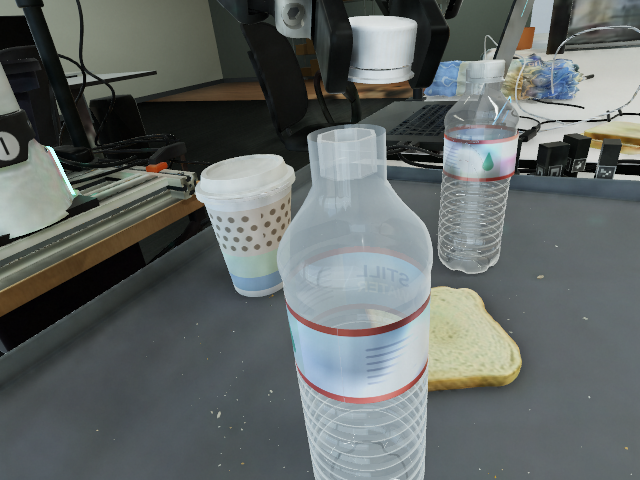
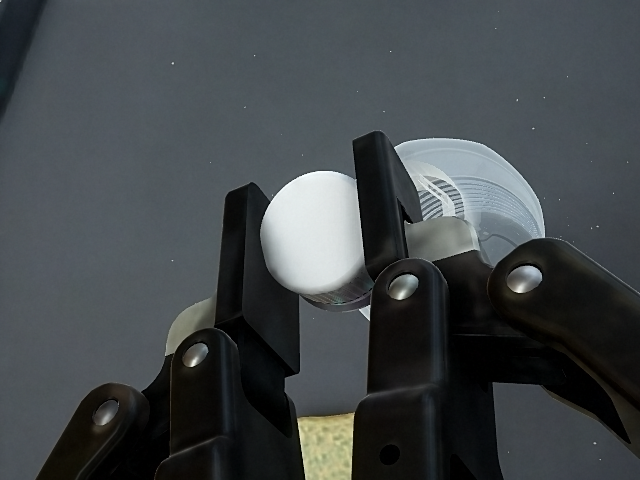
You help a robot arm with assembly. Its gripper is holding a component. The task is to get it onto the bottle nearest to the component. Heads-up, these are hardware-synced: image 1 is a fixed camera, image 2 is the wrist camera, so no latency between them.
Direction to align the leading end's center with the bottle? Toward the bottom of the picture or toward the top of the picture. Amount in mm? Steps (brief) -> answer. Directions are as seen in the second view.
Leading end at (344, 249), bottle at (406, 217)
Gap along the axis ≈ 17.8 mm
Pushed straight on, it lands at (364, 258)
Its miss has a component of 39.2 px toward the bottom of the picture
Scale that way ≈ 4.18 px/mm
Offset = 39.2 / 4.18 = 9.4 mm
Final answer: 9.4 mm up
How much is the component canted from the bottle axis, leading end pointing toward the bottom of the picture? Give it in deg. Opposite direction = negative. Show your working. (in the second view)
Leading end at (344, 249)
10 mm back along its center line: (327, 238)
If it were straight, that would be at (331, 244)
The difference has a component of 6.2 px toward the top of the picture
At about 4.85 px/mm, that's 6.2 / 4.85 = 1.3 mm
Its tail end leans asin(1.3 / 10) = 7° that way, so its leading end points toward the bottom of the picture
Final answer: 7
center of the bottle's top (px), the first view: (346, 134)
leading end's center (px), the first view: (373, 74)
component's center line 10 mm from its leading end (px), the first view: (376, 42)
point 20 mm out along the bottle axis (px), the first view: (342, 73)
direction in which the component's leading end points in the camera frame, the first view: [0.01, 0.81, 0.59]
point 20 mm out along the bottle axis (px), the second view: (388, 202)
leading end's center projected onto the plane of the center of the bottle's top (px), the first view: (375, 126)
